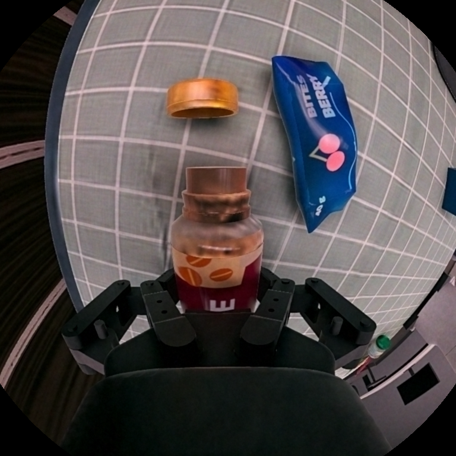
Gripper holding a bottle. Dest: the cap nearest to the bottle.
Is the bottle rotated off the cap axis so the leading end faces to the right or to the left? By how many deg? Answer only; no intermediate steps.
1° right
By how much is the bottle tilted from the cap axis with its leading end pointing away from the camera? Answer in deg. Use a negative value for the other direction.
5
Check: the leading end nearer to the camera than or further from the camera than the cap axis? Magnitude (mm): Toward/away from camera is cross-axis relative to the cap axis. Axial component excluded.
Hard to tell from this view: somewhere between 5 mm nearer and 9 mm further. A closer look or another angle would help.
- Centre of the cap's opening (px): (202, 113)
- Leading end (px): (216, 167)
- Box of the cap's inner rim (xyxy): [170, 107, 234, 117]
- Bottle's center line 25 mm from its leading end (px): (216, 211)
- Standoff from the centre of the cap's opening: 30 mm
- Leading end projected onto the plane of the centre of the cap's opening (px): (215, 112)
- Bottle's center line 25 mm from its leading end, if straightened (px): (217, 210)
